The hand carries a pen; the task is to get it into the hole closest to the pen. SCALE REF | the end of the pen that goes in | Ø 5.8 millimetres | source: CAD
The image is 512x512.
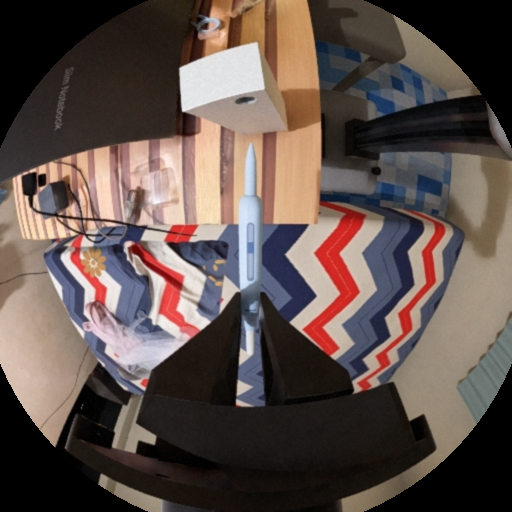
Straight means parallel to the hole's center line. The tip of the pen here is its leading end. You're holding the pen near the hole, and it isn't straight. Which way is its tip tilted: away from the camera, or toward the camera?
away

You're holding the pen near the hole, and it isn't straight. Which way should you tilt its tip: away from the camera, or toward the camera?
toward

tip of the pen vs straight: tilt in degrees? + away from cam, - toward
+4.4°

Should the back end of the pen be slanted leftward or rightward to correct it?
It should be slanted rightward.

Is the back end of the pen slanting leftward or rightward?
It slants leftward.
